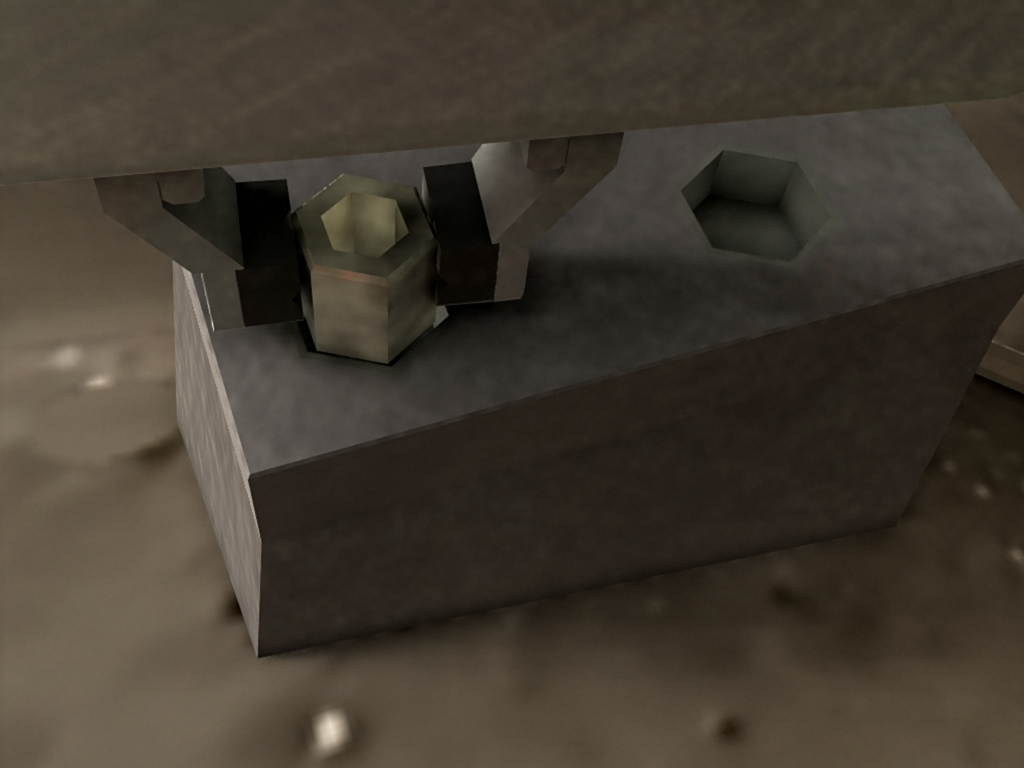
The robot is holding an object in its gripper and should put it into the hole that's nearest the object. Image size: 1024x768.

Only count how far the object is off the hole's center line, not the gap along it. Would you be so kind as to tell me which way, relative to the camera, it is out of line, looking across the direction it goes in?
Toward the camera
